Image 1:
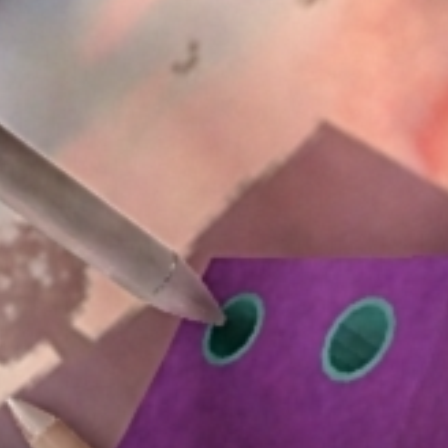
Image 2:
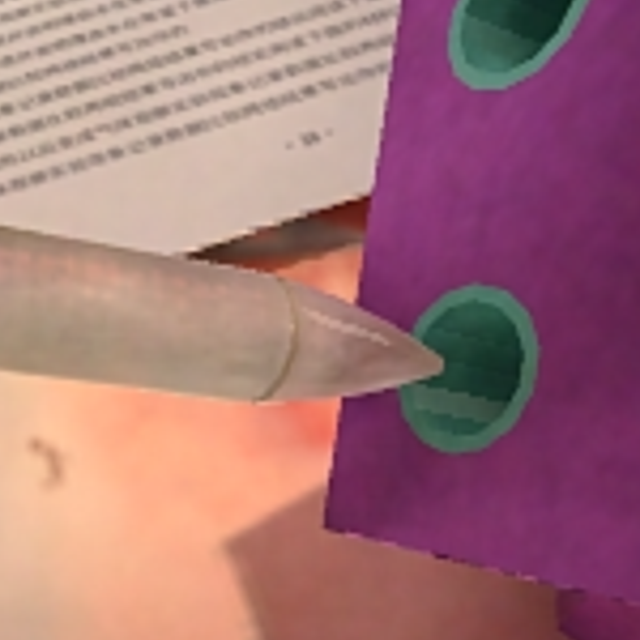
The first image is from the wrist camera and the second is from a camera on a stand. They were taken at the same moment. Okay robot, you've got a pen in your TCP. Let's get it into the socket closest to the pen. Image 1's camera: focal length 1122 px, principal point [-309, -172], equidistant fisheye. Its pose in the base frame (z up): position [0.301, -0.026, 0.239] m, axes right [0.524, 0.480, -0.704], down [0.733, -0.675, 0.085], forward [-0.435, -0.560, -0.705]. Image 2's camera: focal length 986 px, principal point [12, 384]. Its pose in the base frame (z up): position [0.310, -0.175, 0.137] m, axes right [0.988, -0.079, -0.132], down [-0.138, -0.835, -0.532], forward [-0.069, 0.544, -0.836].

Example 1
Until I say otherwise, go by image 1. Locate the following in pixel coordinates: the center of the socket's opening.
[232, 328]
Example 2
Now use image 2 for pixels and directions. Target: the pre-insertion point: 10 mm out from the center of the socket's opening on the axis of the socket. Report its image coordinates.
[370, 347]
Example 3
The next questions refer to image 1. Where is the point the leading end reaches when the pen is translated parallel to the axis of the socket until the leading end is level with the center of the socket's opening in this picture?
[232, 327]
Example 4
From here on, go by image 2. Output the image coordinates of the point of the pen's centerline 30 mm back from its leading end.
[111, 316]
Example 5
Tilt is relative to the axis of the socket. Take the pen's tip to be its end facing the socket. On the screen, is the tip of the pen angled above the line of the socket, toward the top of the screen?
Yes
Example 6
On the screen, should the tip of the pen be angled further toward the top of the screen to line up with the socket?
No
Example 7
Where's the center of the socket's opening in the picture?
[462, 368]
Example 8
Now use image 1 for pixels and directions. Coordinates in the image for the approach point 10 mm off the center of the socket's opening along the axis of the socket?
[195, 304]
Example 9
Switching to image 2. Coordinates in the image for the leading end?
[437, 365]
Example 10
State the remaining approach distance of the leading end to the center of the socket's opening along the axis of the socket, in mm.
2.6 mm
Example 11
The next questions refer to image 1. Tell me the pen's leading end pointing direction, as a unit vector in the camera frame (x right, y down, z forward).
[0.80, 0.60, -0.07]
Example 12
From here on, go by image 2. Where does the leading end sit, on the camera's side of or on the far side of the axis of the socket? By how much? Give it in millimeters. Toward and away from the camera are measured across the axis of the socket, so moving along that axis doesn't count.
far side, 0.1 mm
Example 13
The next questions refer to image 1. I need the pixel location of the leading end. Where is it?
[222, 321]
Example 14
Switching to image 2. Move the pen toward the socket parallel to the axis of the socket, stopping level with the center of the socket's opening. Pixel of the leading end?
[461, 370]
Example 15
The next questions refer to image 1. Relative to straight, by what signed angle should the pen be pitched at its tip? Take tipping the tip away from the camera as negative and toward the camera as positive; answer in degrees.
-4°
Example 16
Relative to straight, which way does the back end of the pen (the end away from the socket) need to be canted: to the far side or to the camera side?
Camera side
